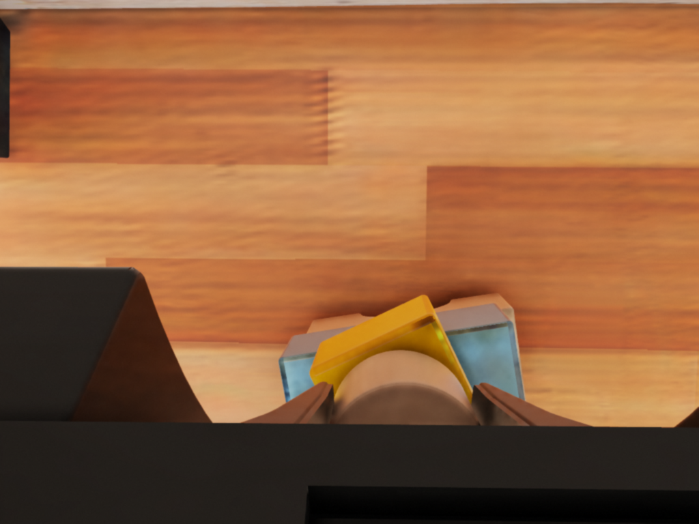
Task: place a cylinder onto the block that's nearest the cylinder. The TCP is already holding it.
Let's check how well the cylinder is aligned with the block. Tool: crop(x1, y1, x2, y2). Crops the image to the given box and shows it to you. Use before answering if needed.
crop(240, 144, 620, 524)
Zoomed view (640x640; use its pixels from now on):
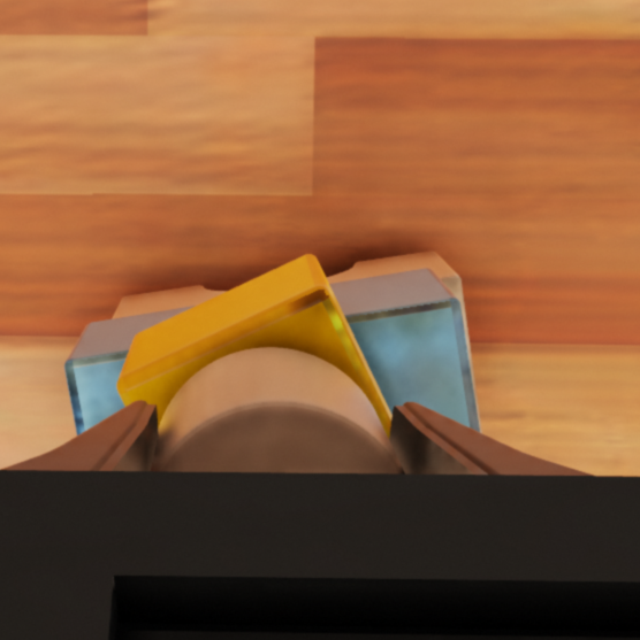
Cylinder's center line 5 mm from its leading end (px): [271, 471]
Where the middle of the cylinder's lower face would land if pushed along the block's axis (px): [269, 455]
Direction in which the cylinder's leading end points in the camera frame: [0.04, -0.07, 1.00]
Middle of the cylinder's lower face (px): [270, 460]

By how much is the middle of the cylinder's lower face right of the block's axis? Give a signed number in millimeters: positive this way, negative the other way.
0.0

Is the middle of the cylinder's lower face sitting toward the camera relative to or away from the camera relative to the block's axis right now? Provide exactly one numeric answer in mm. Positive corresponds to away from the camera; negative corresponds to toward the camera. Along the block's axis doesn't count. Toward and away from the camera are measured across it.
+2.3

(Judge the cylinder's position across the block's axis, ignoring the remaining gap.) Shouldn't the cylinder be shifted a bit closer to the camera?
Yes
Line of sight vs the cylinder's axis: 16°

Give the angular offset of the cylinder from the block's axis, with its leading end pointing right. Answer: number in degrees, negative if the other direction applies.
0
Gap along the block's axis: 2.1 mm

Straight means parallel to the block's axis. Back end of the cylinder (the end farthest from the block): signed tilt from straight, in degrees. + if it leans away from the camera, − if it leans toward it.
-2°

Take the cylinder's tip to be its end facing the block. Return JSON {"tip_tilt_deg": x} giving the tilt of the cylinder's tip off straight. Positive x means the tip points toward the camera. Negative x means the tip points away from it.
{"tip_tilt_deg": -2}
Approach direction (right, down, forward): [0.04, -0.11, 0.99]
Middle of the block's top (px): [268, 437]
